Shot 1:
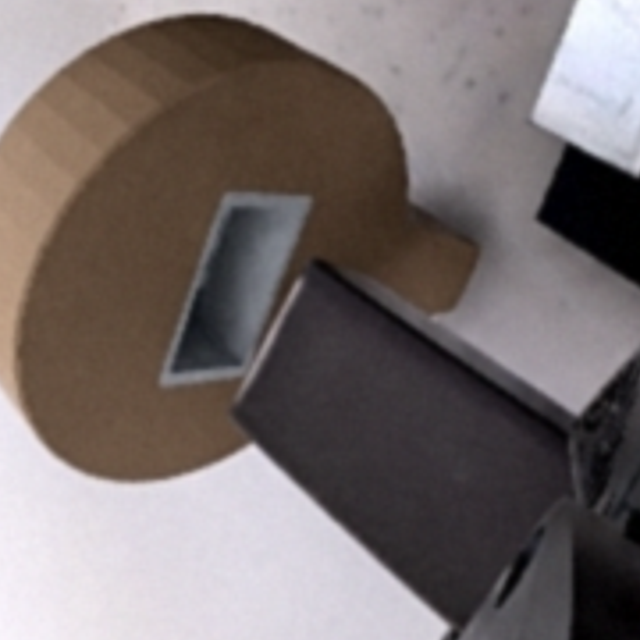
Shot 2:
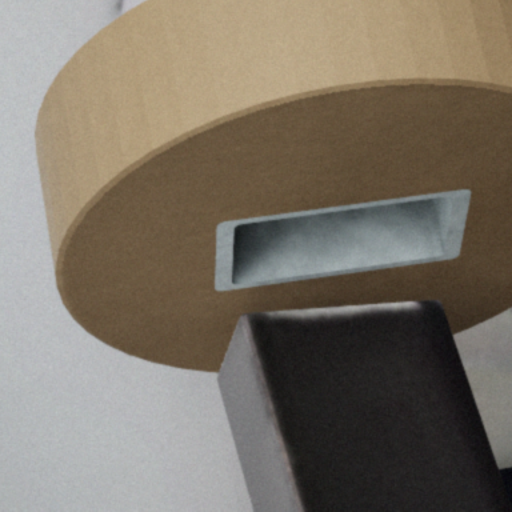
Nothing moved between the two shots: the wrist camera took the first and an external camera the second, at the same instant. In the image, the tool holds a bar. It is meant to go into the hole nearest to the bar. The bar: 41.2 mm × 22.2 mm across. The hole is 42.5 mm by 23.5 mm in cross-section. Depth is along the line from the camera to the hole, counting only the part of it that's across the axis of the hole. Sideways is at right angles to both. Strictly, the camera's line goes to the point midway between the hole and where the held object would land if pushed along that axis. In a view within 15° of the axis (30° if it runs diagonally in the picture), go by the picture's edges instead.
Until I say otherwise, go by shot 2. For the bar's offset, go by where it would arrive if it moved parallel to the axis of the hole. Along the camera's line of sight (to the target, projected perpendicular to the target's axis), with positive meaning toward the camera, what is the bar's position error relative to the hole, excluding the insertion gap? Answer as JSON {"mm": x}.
{"mm": -7.8}

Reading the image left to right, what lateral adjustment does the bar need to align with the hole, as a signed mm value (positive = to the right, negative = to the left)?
+6.4 mm

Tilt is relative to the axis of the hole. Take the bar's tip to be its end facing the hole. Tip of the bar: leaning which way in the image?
Left

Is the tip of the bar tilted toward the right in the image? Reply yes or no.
no

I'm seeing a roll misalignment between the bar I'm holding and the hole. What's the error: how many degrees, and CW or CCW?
13° CW

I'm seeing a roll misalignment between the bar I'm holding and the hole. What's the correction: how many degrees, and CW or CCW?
13° CCW

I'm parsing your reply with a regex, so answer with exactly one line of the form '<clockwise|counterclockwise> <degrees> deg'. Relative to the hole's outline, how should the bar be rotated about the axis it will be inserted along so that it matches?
counterclockwise 13 deg

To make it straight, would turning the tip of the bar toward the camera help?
Yes

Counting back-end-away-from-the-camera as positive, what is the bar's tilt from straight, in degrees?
-5 degrees

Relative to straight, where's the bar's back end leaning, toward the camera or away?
It's leaning toward the camera.
